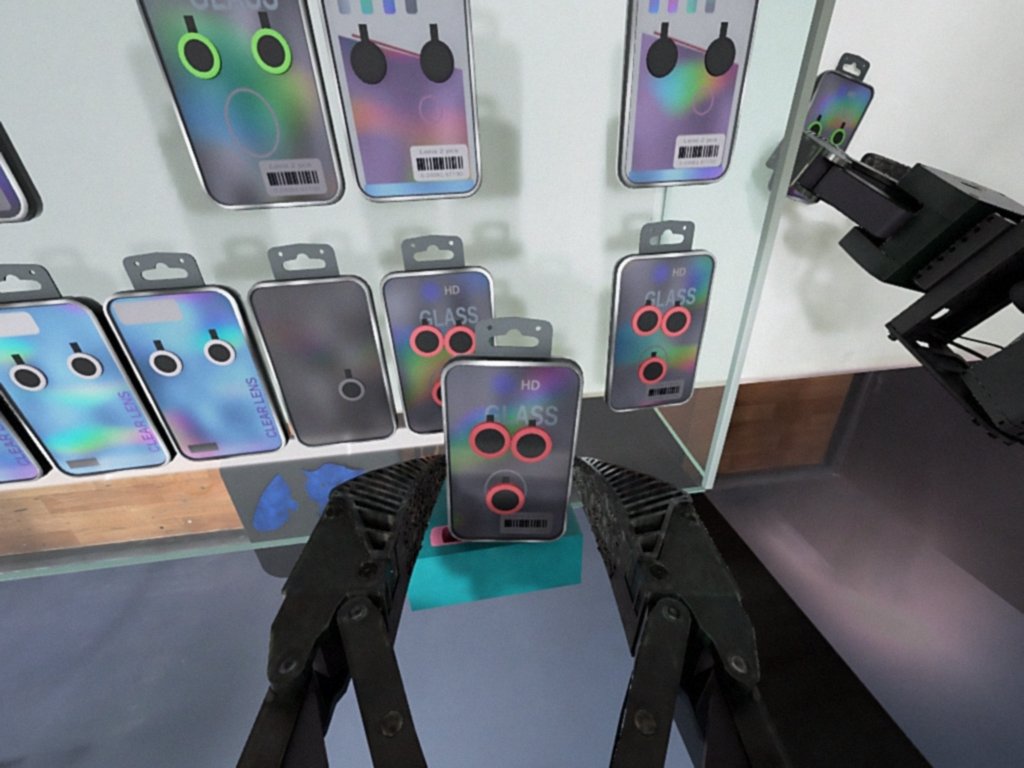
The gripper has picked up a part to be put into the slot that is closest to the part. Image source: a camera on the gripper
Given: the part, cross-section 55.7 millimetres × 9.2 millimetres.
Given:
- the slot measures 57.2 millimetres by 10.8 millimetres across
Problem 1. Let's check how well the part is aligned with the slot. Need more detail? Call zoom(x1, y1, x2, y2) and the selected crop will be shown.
zoom(350, 240, 740, 630)
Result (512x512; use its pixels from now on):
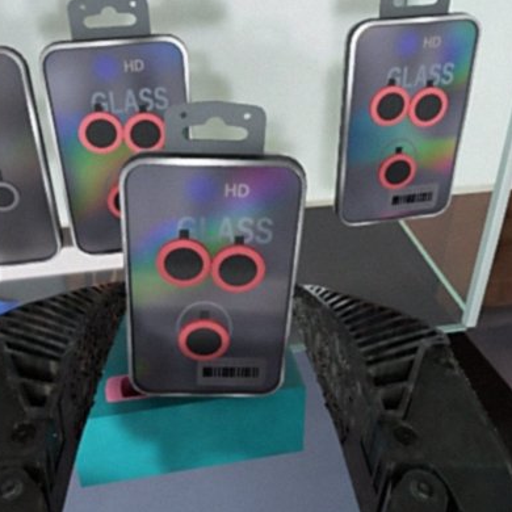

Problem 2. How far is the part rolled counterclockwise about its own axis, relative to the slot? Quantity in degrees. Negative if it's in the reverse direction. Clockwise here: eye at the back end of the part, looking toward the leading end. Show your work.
Across its leading end, its midline runs from (141, 388) to (270, 389)
Matched to the slot, that would run from (141, 394) to (268, 383)
So it's rolled about 7° clockwise
Answer: -7

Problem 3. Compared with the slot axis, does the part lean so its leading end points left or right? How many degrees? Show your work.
Leading end at (206, 388)
50 mm back along its center line: (210, 275)
If it were straight, that would be at (198, 278)
The difference has a component of 12.2 px right
At about 3.09 px/mm, that's 12.2 / 3.09 = 3.9 mm
Its back end leans asin(3.9 / 50) = 4° that way, so its leading end points left
Answer: 4 degrees left

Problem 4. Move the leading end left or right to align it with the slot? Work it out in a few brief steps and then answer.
Leading end at (206, 388), slot at (194, 377)
Gap along the axis ≈ 5.4 mm
Pushed straight in, it lands at (206, 399)
Its miss has a component of 10.7 px right
Scale that way ≈ 2.64 px/mm
Offset = 10.7 / 2.64 = 4.1 mm
Answer: left

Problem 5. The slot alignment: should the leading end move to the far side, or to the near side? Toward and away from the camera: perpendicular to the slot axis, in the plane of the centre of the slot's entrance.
far side

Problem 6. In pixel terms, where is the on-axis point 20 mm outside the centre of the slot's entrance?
(191, 338)

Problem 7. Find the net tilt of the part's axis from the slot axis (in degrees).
5
